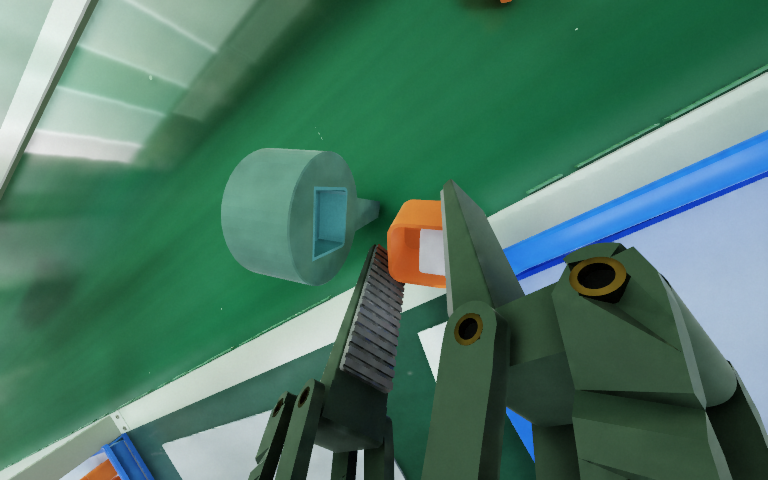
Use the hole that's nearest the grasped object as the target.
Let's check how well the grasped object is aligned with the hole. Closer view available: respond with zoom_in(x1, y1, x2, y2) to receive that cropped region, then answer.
zoom_in(270, 130, 470, 330)
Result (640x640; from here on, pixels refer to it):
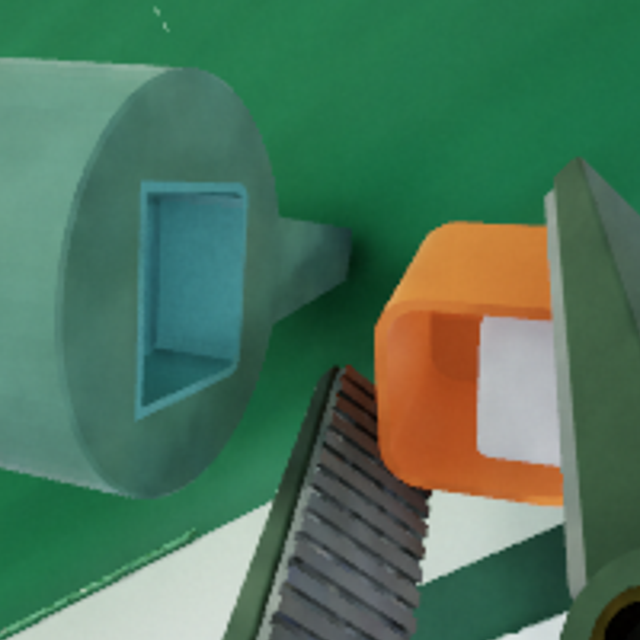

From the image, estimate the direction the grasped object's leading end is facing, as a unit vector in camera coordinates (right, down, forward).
[-0.96, -0.10, 0.27]

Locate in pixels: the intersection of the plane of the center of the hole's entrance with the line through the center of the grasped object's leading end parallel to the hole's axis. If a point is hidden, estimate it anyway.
(203, 313)

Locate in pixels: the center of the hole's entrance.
(197, 291)

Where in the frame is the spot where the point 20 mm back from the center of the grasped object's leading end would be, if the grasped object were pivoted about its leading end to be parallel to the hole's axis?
(523, 362)

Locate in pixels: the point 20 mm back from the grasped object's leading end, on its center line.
(524, 355)

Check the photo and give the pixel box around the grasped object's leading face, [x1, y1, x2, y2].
[372, 230, 424, 468]

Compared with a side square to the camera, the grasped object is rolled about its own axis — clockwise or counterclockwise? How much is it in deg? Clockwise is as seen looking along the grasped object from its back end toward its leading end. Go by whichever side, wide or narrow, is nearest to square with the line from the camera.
counterclockwise, 30°

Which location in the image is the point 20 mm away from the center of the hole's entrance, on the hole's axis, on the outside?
(304, 306)

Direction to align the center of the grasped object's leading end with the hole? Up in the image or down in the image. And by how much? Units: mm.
up, 4 mm

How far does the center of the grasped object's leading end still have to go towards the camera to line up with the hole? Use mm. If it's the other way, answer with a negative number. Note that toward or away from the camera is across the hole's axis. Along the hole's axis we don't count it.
3

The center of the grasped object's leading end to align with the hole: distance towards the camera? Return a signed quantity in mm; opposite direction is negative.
3

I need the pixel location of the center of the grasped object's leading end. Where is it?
(402, 343)

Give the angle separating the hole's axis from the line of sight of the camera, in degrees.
62°

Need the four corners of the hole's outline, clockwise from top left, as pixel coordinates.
(146, 192), (244, 192), (235, 364), (141, 408)

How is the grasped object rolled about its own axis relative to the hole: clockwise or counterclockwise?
counterclockwise

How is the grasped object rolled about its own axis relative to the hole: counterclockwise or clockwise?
counterclockwise

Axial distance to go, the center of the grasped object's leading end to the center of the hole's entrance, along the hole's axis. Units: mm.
37 mm

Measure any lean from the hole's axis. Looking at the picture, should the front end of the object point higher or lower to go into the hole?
higher

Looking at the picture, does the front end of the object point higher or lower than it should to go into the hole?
lower
